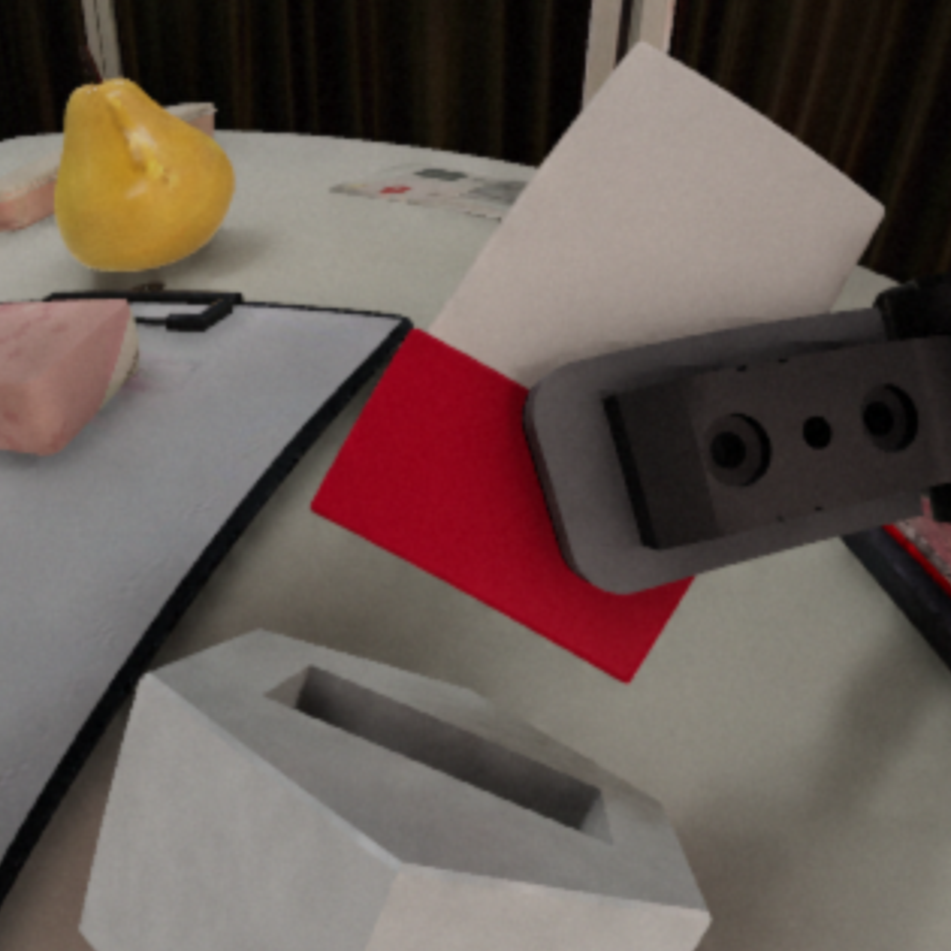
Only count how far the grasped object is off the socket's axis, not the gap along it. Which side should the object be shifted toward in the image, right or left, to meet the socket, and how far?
Right, 5 mm
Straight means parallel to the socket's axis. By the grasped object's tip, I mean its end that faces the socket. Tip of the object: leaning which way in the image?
Left
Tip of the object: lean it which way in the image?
Right
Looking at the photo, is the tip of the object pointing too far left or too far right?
It's pointing too far left.
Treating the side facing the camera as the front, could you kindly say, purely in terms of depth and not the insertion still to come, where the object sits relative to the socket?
Behind it
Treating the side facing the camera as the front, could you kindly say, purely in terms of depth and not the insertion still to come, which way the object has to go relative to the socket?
Toward the front
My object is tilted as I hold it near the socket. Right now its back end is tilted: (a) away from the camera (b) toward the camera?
a
